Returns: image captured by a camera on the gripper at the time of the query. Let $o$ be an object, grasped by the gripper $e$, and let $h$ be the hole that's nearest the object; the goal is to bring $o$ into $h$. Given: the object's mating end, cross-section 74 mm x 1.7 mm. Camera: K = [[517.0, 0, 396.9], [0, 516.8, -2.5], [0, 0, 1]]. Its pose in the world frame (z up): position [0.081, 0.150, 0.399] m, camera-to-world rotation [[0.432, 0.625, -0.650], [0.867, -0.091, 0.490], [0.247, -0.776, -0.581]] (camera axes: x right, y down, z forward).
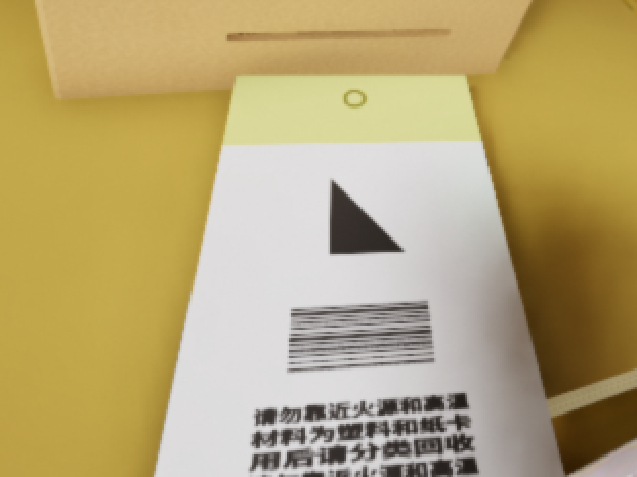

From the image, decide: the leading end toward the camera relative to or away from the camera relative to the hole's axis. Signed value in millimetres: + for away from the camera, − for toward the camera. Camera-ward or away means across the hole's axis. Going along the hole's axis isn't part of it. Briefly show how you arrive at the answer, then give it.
Leading end at x=354, y=76, hole at x=348, y=34
Gap along the axis ≈ 10.0 mm
Pushed straight in, it lands at x=347, y=54
Its miss has a component of 18.3 px away from the camera
Scale that way ≈ 2.05 px/mm
Offset = 18.3 / 2.05 = 8.9 mm
So: +8.9
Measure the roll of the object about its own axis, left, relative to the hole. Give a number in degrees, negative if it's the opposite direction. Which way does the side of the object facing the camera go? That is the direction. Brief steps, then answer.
Across its leading end, its midline runs from x=244, y=76 to x=457, y=75
Matched to the hole, that would run from x=244, y=64 to x=453, y=86
So it's rolled about 9° left
So: +9
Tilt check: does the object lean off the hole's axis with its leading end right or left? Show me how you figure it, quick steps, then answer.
Leading end at x=354, y=76
50 mm back along its center line: x=358, y=227
If it were straight, that would be at x=400, y=220
The difference has a component of 42.3 px left
At about 4.0 px/mm, that's 42.3 / 4.0 = 10.6 mm
Its back end leans asin(10.6 / 50) = 12° that way, so its leading end points right
So: right
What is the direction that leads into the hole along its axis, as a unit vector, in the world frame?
[-0.99, 0.15, 0.00]
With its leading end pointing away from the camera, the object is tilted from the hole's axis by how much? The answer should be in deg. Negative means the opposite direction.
+3
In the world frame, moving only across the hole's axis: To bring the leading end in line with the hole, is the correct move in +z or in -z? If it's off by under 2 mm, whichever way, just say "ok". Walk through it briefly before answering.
Move right ≈ 2.3 mm, along [0.14, 0.90, 0.40]
Move away from the camera ≈ -8.9 mm, along [0.06, 0.40, -0.91]
z: 2.3 × 0.4 + -8.9 × -0.91 = 9.0 mm
So: +z
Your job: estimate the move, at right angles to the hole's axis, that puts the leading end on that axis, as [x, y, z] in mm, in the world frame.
[-0.2, -1.4, 9.1]
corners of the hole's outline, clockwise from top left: x=226, y=33, x=451, y=28, x=448, y=35, x=226, y=41
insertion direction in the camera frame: [-0.30, -0.63, 0.72]
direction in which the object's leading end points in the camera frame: [-0.08, -0.65, 0.76]
